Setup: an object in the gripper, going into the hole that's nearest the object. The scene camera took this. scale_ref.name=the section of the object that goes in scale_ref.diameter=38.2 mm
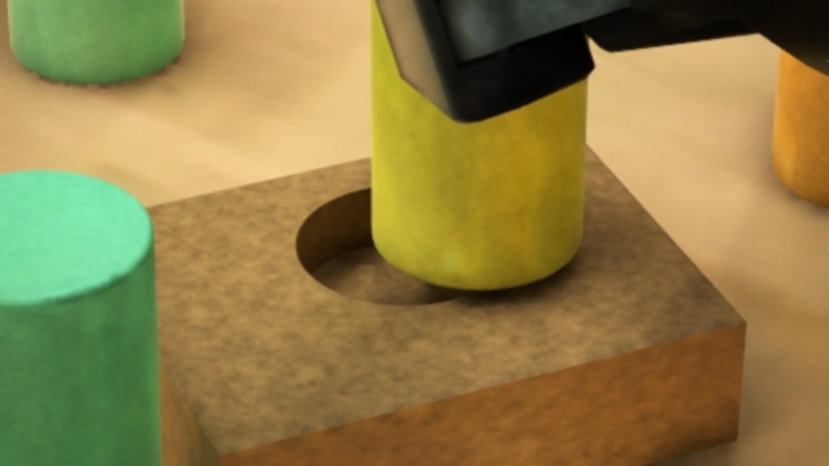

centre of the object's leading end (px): (476, 236)
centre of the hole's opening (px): (404, 243)
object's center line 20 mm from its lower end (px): (479, 140)
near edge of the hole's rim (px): (402, 306)
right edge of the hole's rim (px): (513, 245)
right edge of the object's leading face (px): (582, 237)
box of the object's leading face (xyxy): [371, 181, 582, 293]
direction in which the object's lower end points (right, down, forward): [-0.01, 0.85, 0.53]
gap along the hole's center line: 0.0024 m
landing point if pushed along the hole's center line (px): (476, 246)

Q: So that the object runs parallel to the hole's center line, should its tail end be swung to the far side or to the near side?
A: near side

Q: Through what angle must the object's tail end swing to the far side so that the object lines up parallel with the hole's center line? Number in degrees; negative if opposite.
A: -2

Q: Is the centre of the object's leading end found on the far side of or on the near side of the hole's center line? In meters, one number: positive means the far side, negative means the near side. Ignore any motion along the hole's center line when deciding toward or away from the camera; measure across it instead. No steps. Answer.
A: -0.0006
